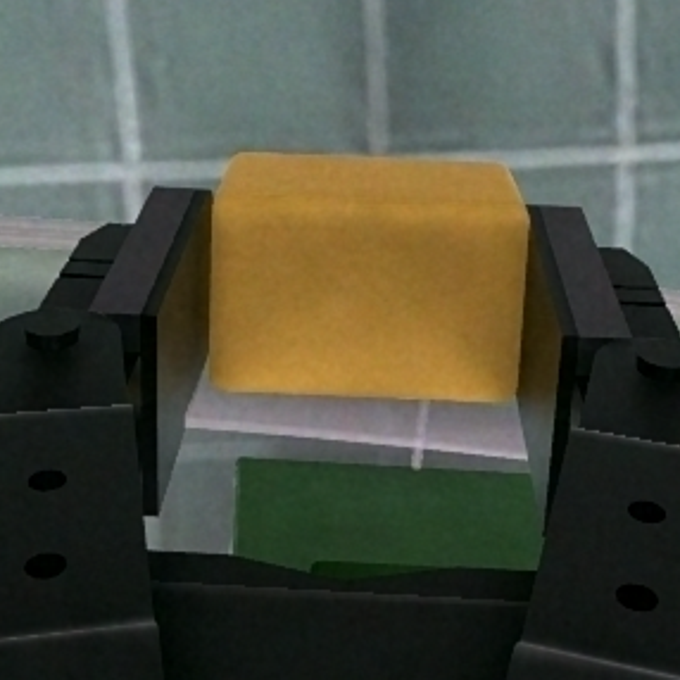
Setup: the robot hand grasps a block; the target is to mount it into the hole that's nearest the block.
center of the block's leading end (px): (362, 363)
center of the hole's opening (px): (456, 615)
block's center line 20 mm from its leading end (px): (369, 208)
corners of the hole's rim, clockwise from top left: (309, 559), (575, 573), (620, 679), (316, 665)
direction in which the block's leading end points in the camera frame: [-0.04, 0.98, 0.20]
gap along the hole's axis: 32.6 mm
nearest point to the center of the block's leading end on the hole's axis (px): (485, 377)
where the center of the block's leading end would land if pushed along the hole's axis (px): (337, 602)
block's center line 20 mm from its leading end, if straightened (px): (378, 208)
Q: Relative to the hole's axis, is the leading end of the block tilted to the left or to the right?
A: right
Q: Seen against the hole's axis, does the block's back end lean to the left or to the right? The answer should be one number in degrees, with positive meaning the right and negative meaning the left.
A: -3
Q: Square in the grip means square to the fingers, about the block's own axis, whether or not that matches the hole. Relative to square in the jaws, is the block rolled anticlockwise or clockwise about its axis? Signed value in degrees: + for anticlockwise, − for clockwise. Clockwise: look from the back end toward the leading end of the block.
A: 1
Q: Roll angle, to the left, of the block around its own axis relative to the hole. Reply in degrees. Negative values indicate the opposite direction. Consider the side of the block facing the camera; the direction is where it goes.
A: 4
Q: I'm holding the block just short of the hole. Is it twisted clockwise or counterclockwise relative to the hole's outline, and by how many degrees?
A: Clockwise, 4 degrees.
